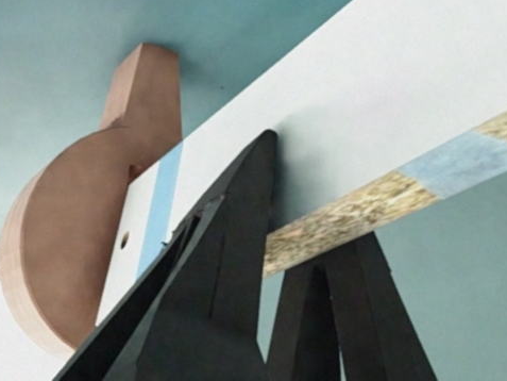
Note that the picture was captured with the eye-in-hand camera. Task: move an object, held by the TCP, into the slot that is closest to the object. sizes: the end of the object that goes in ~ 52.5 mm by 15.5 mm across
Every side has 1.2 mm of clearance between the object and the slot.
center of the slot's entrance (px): (143, 236)
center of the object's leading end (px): (132, 255)
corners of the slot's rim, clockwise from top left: (129, 164), (169, 172), (159, 313), (113, 311)
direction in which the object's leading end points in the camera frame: [-0.60, 0.48, 0.64]
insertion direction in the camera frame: [-0.58, 0.37, 0.73]
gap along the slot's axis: 5.2 mm
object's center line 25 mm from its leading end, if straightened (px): (162, 244)
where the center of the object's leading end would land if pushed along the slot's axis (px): (127, 257)

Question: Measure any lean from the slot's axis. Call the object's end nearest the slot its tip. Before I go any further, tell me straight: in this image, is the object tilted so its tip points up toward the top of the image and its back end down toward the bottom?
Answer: No

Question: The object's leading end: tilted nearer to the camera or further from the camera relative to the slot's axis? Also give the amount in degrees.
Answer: 5.2° nearer

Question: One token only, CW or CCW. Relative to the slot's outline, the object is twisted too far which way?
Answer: CW

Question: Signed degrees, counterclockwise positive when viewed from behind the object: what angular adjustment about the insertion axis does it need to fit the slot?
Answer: +10.4

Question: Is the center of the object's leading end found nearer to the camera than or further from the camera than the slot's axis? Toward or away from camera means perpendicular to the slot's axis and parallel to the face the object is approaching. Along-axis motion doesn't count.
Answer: nearer
